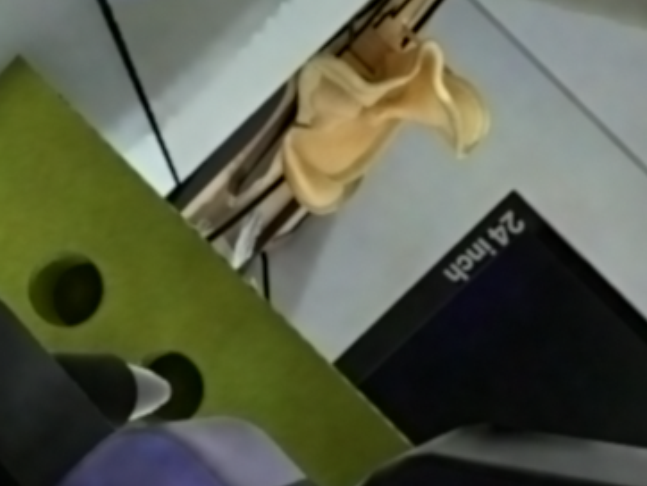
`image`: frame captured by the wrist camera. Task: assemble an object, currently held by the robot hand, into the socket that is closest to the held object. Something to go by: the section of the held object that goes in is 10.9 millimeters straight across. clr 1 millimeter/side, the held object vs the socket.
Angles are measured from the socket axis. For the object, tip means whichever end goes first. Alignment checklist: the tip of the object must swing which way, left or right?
left

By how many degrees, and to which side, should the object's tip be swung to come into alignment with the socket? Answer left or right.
19.5 degrees, left
